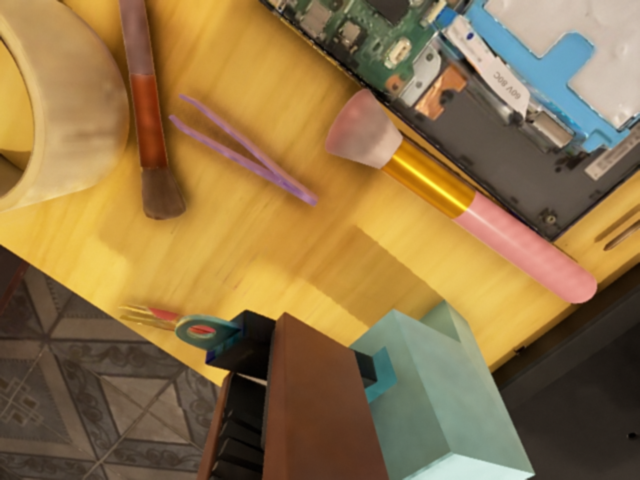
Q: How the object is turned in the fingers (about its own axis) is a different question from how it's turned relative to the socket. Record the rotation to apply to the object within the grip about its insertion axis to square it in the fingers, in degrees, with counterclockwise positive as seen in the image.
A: +11°
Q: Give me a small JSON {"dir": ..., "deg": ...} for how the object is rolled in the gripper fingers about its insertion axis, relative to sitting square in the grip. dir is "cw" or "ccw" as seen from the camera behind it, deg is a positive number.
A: {"dir": "cw", "deg": 11}
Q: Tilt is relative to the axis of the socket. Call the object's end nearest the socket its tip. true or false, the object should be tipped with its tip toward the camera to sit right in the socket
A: true
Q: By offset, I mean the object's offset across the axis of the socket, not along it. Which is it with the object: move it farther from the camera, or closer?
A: Move it closer to the camera, 4.5 mm.
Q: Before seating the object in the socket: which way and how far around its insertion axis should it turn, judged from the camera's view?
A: counterclockwise 7°
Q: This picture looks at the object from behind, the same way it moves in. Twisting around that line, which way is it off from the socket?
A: Clockwise.
